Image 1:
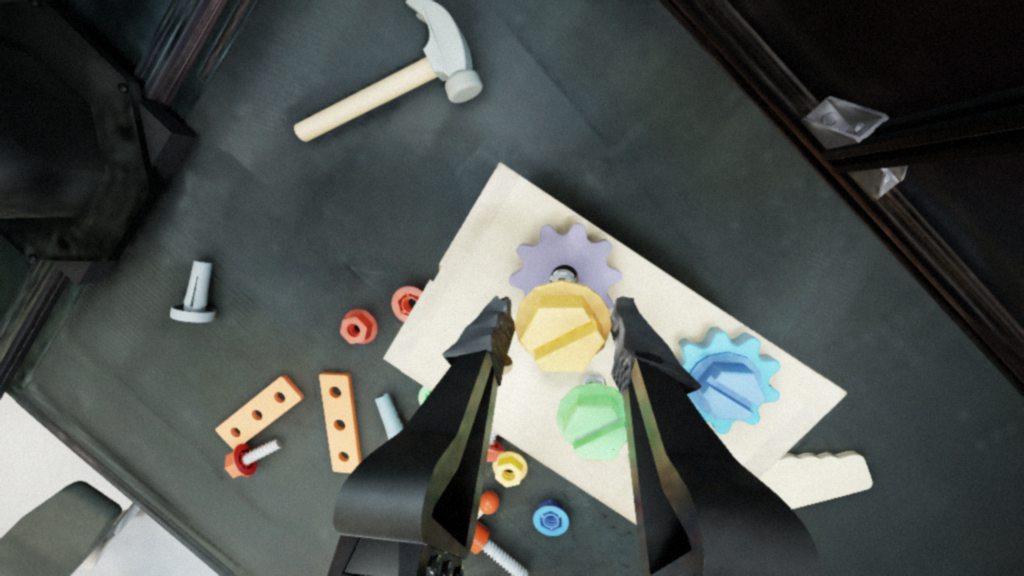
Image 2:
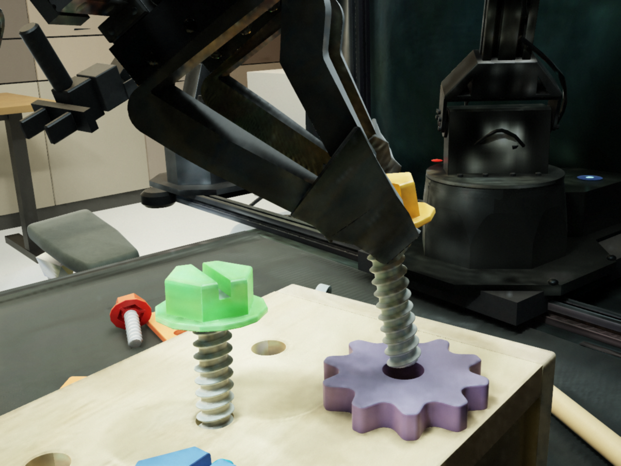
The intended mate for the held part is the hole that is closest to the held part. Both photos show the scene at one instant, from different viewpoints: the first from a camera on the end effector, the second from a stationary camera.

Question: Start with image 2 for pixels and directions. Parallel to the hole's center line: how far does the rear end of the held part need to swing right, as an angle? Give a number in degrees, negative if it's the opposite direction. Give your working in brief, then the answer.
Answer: Leading end at [403, 362]
30 mm back along its center line: [387, 275]
If it were straight, that would be at [403, 274]
The difference has a component of 15.6 px left
At about 3.25 px/mm, that's 15.6 / 3.25 = 4.8 mm
Its rear end leans asin(4.8 / 30) = 9° that way, so its leading end points right
So: 9
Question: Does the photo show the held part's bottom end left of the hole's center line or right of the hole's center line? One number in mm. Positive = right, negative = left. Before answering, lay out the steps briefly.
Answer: Leading end at [403, 362], hole at [403, 369]
Gap along the axis ≈ 2.3 mm
Pushed straight in, it lands at [403, 368]
Its miss has a component of 0.1 px left
Scale that way ≈ 3.13 px/mm
Offset = 0.1 / 3.13 = 0.0 mm
So: 0.0
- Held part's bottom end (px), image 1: [563, 279]
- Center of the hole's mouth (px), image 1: [564, 278]
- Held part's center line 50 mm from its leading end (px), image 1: [563, 329]
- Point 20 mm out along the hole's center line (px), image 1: [565, 287]
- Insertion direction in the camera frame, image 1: [0.12, -0.22, 0.97]
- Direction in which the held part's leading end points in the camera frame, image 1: [0.14, -0.37, 0.92]
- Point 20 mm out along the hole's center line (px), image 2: [403, 311]
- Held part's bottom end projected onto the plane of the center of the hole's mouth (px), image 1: [563, 278]
